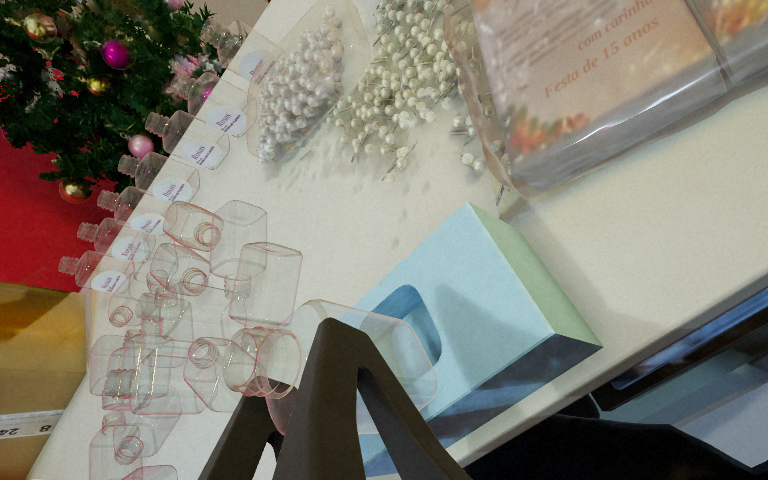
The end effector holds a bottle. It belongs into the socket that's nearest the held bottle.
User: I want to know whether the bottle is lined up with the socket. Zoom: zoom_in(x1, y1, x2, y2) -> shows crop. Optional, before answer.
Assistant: zoom_in(170, 140, 510, 480)
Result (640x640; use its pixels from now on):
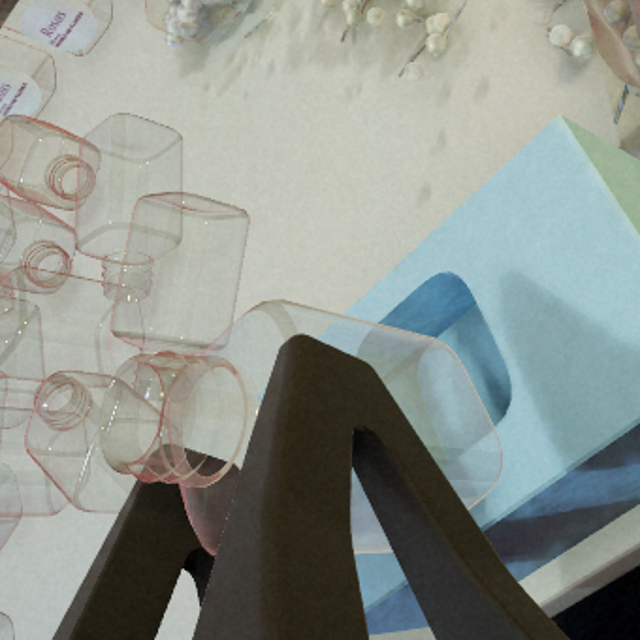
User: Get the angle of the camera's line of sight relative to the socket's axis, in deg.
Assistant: 41.6
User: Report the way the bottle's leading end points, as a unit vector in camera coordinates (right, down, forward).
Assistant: [0.63, 0.28, 0.73]
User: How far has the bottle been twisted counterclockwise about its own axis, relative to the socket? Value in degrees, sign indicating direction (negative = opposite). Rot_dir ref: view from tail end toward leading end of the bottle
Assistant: 2.3
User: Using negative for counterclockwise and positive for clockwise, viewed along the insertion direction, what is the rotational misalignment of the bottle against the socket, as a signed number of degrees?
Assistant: -2.3°
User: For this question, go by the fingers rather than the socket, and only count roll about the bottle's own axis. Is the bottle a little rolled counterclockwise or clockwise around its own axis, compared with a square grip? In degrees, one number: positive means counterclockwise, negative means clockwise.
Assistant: 3.5
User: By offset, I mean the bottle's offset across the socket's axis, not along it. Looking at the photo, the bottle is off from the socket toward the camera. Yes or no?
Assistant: Yes
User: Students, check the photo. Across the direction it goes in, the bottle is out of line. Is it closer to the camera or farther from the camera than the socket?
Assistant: Closer
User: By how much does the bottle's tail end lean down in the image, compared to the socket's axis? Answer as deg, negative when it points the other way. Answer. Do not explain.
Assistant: -0.9
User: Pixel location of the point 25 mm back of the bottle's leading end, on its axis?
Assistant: [325, 432]
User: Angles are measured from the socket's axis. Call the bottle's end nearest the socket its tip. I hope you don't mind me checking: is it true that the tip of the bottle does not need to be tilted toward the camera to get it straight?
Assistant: No
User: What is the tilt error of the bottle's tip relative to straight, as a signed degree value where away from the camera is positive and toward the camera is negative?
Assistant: +3.7°
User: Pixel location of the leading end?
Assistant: [426, 443]
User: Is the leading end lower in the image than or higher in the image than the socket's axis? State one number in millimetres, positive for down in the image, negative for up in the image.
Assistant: 11.3
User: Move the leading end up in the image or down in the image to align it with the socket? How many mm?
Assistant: 11.3 mm up
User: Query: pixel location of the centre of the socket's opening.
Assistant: [426, 375]
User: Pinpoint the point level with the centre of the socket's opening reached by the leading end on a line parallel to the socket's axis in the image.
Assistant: [431, 443]
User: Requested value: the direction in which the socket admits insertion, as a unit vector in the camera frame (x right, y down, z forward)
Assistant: [0.68, 0.26, 0.69]
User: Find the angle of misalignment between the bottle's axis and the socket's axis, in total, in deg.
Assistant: 3.8
